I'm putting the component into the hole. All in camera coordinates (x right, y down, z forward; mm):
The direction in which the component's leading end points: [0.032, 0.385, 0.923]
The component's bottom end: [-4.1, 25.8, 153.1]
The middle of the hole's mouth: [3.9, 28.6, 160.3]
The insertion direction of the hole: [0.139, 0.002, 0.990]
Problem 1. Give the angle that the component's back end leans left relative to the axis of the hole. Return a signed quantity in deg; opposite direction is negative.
-5.5

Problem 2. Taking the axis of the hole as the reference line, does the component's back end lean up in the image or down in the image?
Up

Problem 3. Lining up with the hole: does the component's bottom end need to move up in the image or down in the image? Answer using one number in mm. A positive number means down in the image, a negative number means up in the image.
2.7

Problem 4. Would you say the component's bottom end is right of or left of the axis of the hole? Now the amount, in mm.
Left, 6.9 mm
